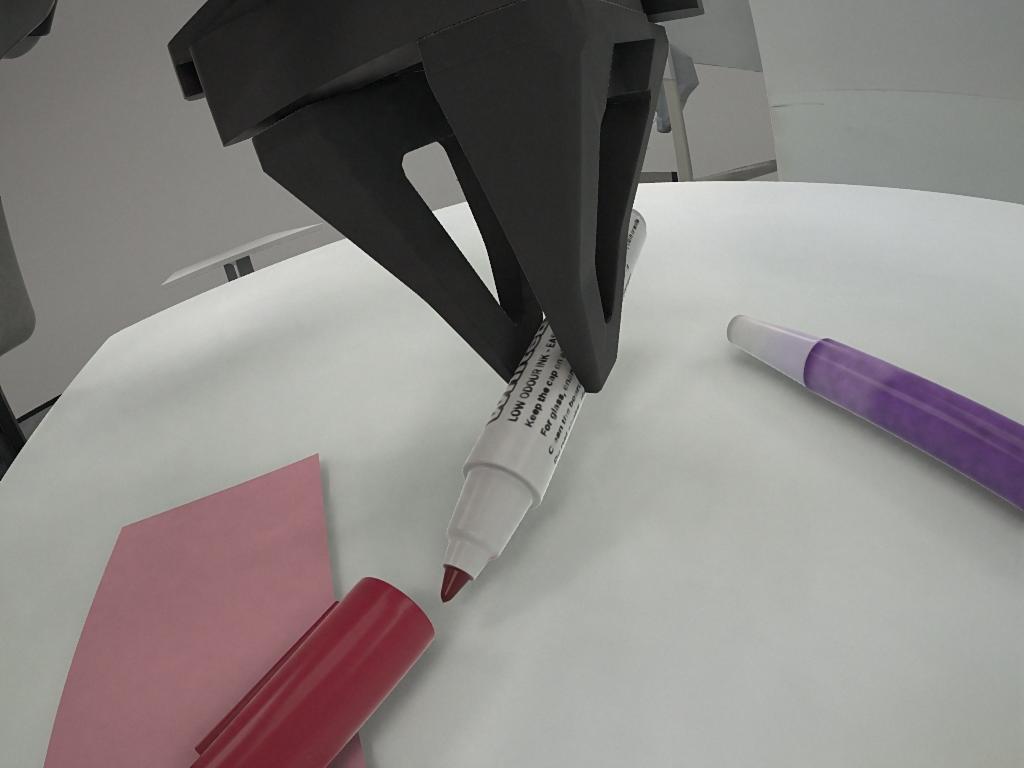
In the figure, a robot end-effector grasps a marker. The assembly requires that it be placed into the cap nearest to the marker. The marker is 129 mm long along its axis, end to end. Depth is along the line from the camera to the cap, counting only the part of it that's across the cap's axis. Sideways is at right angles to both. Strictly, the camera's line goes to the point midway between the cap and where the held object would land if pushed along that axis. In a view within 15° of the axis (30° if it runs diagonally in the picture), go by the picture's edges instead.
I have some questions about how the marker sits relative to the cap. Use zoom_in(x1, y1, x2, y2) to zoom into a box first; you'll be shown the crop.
zoom_in(320, 498, 590, 768)
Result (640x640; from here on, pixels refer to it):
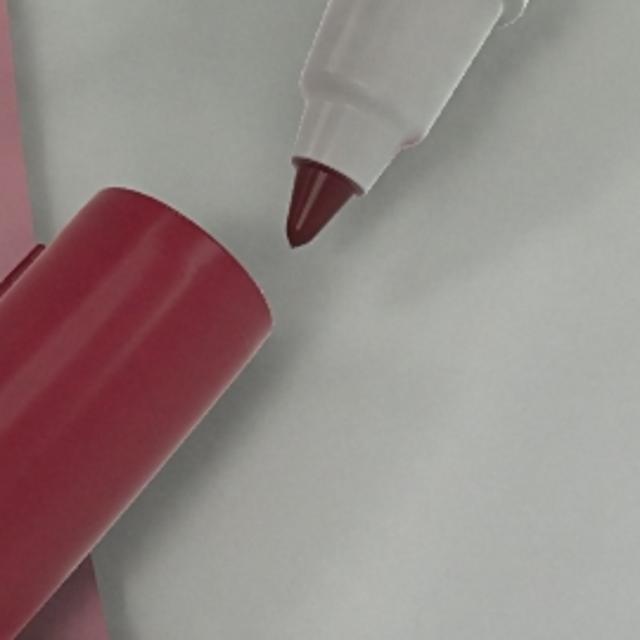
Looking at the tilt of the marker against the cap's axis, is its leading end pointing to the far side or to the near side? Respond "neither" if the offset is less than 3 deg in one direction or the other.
Far side
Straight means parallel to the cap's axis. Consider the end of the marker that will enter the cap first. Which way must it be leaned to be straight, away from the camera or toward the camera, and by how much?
Toward the camera, 13.0°
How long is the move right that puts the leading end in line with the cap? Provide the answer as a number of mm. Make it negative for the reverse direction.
-5.3
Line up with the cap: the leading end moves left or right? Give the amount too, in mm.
5.3 mm left
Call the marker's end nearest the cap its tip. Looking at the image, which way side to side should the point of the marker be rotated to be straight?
Left
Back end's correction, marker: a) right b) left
a
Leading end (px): [291, 249]
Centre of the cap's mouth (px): [181, 264]
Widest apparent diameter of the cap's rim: 196 px
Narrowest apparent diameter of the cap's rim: 69 px
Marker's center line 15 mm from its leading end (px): [376, 79]
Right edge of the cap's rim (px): [260, 325]
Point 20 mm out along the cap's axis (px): [332, 84]
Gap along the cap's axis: 6.1 mm
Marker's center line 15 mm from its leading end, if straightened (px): [395, 113]
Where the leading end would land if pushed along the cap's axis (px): [243, 309]
